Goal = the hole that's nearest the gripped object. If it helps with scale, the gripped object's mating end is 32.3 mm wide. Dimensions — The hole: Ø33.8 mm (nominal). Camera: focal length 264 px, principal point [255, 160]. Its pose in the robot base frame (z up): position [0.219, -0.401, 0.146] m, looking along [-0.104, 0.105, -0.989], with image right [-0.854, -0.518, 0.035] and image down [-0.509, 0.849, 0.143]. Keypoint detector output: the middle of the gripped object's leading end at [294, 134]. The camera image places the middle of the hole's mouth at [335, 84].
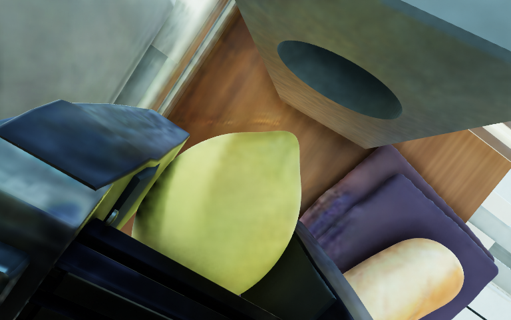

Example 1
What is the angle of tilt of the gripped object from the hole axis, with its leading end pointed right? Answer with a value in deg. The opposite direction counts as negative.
11

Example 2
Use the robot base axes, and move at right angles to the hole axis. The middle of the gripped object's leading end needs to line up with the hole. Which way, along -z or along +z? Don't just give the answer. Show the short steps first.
Move right ≈ 2.1 mm, along [-0.98, 0.00, 0.19]
Move to the far side ≈ -2.0 mm, along [-0.19, 0.00, -0.98]
z: 2.1 × 0.19 + -2.0 × -0.98 = 2.4 mm
Final answer: +z

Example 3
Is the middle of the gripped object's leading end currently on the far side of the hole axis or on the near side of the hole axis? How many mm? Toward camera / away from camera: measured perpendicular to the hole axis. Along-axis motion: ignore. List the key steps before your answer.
Leading end at [294, 134], hole at [335, 84]
Gap along the axis ≈ 15.7 mm
Pushed straight in, it lands at [327, 81]
Its miss has a component of 2.3 px to the far side
Scale that way ≈ 1.16 px/mm
Offset = 2.3 / 1.16 = 2.0 mm
Final answer: 2.0 mm to the far side

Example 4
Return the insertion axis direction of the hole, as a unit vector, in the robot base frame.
[0.00, -1.00, 0.00]

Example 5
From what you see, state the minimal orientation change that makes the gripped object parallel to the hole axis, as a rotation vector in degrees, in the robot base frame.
[8, 0, 10]

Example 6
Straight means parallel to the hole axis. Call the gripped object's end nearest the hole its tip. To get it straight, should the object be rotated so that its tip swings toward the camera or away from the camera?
Away from the camera

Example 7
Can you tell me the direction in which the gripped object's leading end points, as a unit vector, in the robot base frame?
[-0.17, -0.97, 0.14]

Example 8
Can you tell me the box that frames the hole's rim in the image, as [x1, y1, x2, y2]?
[277, 40, 402, 119]

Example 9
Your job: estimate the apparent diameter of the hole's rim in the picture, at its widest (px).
141

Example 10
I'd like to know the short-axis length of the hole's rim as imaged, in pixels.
43

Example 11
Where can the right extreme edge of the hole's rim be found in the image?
[397, 119]

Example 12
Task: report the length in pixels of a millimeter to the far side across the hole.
1.2

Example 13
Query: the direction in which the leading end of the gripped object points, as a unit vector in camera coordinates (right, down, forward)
[0.66, -0.72, -0.23]

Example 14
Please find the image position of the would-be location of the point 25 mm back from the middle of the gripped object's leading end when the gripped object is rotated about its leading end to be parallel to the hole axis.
[244, 214]

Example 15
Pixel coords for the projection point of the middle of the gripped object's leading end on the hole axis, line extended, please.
[301, 138]

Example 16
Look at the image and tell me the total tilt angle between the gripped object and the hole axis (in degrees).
13
